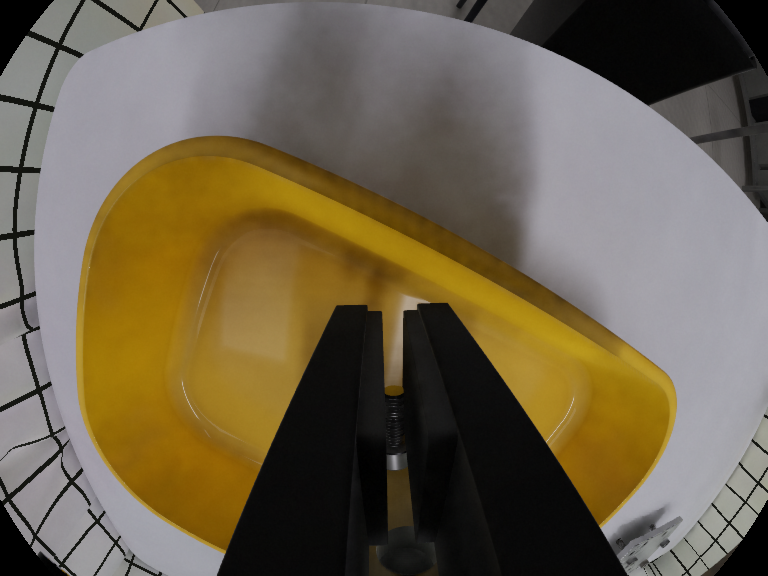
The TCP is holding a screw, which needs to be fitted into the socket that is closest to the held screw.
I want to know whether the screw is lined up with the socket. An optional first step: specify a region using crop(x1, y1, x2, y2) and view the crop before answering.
crop(240, 266, 550, 576)
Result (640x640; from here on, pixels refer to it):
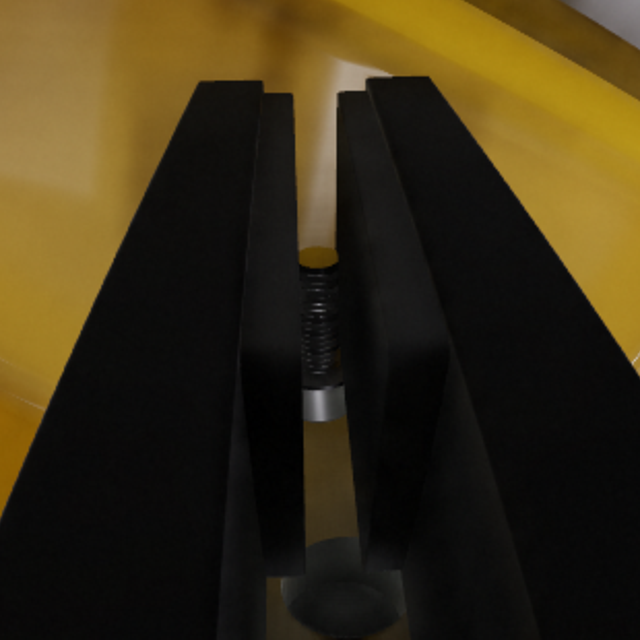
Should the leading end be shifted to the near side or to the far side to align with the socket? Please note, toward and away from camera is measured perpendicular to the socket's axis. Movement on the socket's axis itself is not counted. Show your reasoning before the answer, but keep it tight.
Leading end at (318, 398), socket at (347, 585)
Gap along the axis ≈ 17.5 mm
Pushed straight in, it lands at (314, 484)
Its miss has a component of 99.1 px to the far side
Scale that way ≈ 5.86 px/mm
Offset = 99.1 / 5.86 = 16.9 mm
Final answer: Near side
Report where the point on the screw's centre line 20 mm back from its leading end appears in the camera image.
(317, 263)
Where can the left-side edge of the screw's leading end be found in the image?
(278, 396)
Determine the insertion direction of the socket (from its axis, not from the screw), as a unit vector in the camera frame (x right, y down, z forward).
[-0.01, 0.98, 0.19]
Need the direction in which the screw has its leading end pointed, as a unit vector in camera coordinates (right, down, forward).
[0.02, 0.98, 0.18]
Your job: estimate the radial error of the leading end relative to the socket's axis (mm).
17.7 mm
